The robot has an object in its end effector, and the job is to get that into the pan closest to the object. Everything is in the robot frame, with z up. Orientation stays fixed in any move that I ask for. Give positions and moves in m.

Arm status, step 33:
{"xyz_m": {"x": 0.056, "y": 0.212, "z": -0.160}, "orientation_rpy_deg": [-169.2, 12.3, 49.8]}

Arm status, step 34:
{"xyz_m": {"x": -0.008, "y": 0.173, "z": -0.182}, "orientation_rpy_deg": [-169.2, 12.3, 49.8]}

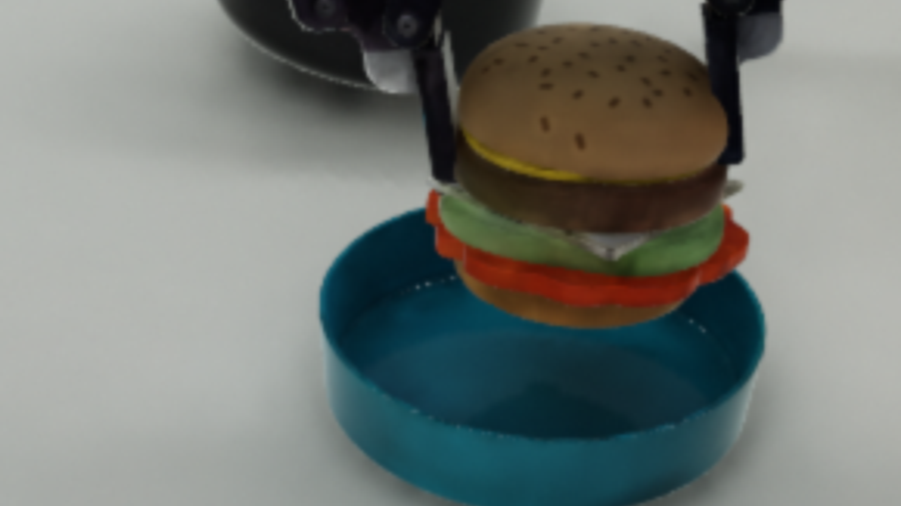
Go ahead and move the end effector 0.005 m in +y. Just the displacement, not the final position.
{"x": 0.000, "y": 0.005, "z": 0.000}
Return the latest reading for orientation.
[-169.2, 12.3, 49.8]
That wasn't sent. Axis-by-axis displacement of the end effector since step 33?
{"x": -0.064, "y": -0.039, "z": -0.022}
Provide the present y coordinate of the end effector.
0.173 m
